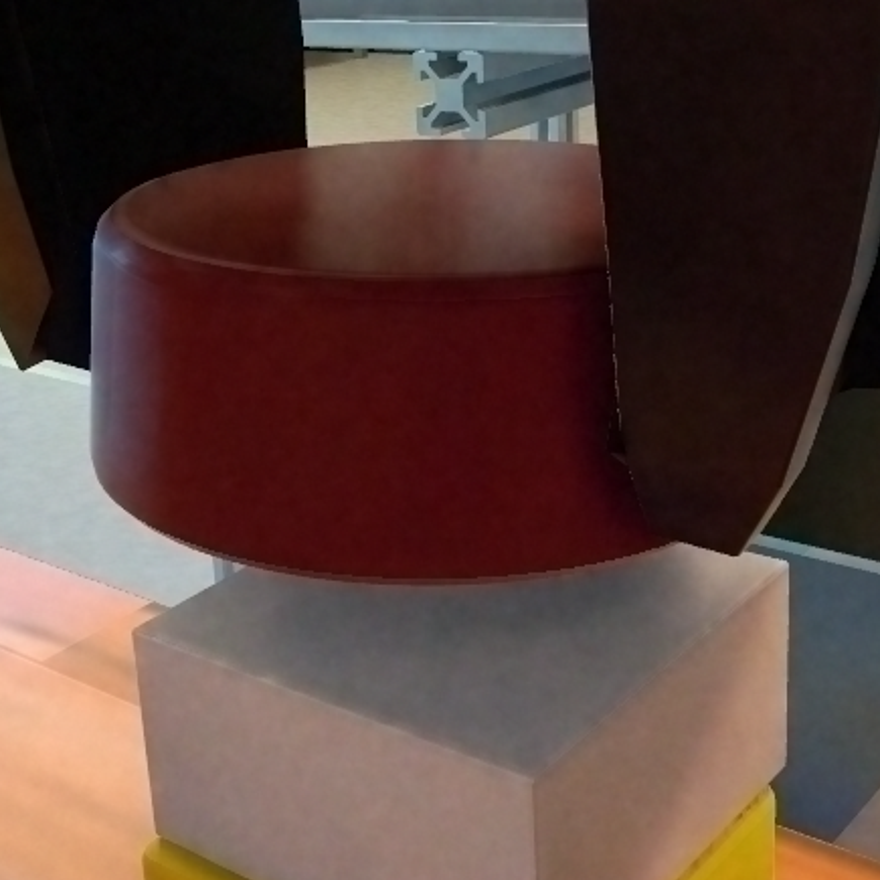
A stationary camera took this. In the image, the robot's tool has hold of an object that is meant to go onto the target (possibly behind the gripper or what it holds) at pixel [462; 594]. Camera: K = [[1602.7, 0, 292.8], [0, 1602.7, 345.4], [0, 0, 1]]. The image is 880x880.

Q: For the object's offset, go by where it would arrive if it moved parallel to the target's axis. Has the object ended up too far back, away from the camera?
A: Yes
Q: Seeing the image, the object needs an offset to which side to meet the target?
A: The right
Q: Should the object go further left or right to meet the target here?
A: right
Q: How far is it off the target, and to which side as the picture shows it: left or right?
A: 1.8 mm to the left
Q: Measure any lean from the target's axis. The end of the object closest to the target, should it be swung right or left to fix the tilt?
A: It should be swung right.
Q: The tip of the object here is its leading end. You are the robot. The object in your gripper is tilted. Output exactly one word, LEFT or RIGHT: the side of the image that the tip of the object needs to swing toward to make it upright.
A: RIGHT
